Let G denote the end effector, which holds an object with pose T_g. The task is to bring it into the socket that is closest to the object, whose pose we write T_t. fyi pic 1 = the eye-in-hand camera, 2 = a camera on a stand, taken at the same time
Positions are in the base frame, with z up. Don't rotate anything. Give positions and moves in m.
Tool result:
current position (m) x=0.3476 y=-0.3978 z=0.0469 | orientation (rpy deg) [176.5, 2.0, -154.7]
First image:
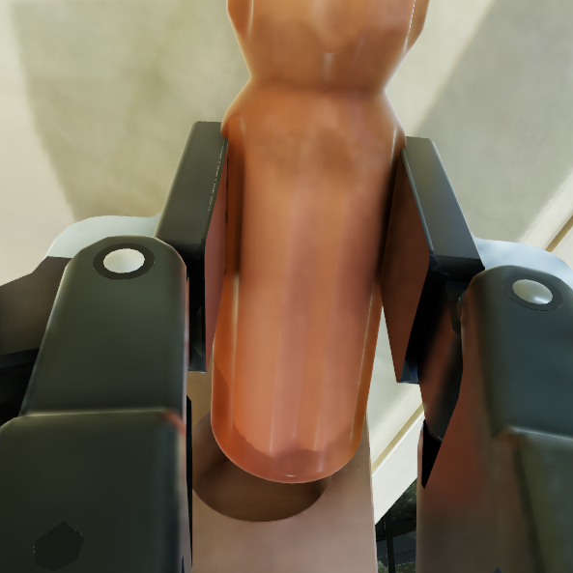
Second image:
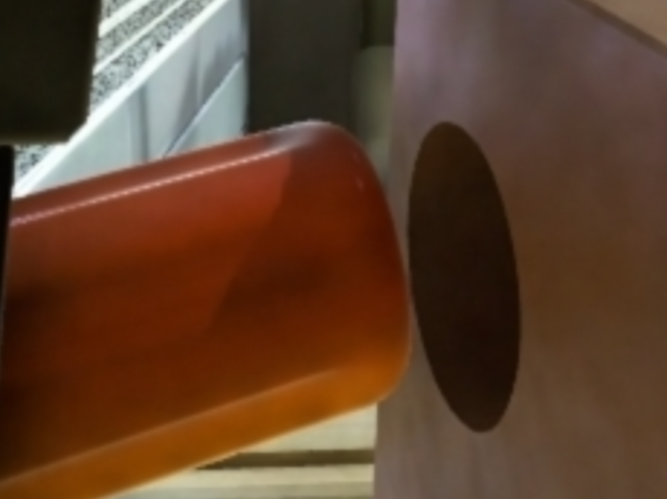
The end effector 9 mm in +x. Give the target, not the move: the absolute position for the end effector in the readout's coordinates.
x=0.3566 y=-0.3978 z=0.0469
